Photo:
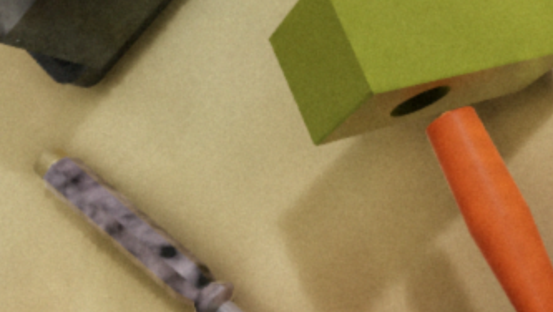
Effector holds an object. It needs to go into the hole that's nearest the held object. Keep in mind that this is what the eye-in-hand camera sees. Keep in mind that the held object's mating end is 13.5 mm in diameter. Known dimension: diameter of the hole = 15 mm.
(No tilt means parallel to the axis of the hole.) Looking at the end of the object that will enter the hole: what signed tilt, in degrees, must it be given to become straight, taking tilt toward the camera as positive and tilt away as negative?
3°

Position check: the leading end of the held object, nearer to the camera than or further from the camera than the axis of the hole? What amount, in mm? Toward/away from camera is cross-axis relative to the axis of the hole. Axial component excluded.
Nearer, 0.2 mm
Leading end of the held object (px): (445, 111)
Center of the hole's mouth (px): (421, 101)
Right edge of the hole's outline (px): (451, 87)
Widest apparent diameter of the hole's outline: 68 px
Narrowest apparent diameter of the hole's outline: 15 px
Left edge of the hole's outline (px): (390, 115)
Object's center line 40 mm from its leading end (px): (528, 277)
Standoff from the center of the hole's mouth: 4.6 mm
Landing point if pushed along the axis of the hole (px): (436, 93)
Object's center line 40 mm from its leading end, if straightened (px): (524, 278)
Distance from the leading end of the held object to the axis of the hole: 3.9 mm
